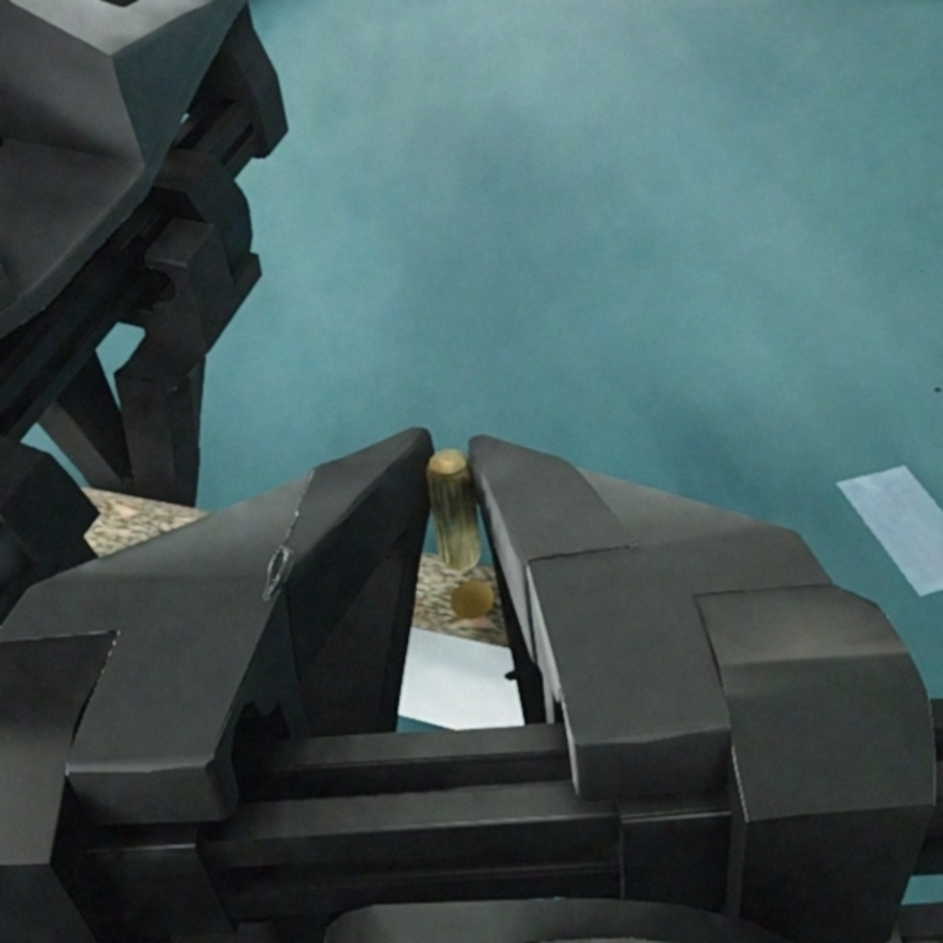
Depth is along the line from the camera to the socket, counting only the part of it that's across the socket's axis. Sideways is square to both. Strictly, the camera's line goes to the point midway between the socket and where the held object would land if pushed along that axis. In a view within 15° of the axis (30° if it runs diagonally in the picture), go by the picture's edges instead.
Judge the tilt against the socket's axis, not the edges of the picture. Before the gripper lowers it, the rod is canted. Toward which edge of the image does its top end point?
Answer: Right

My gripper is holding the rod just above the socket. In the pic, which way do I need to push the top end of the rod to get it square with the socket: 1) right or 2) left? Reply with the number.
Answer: 2

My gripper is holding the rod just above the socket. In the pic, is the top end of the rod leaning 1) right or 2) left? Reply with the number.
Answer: 1

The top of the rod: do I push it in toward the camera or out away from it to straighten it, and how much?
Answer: In toward the camera, 6 degrees

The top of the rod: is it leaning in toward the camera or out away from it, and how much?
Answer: Out away from the camera, 6 degrees

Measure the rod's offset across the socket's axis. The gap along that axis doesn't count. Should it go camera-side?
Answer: Yes.
